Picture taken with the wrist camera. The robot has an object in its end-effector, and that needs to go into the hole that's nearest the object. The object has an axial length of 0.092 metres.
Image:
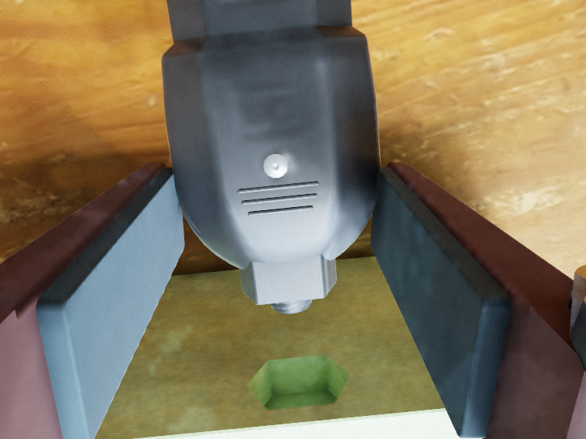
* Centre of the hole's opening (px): (298, 380)
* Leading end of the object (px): (291, 304)
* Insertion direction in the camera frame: [0.09, 0.95, 0.31]
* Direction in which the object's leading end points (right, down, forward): [0.10, 0.94, 0.31]
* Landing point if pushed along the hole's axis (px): (299, 385)

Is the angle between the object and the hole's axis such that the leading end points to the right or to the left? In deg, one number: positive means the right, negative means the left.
0

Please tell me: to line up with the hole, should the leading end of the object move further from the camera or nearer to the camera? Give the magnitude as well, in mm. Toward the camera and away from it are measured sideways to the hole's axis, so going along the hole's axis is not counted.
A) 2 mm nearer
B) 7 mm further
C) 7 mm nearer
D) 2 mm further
D

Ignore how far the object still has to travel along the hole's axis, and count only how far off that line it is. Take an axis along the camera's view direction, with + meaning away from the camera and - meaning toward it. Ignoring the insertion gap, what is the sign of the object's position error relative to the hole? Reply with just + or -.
-
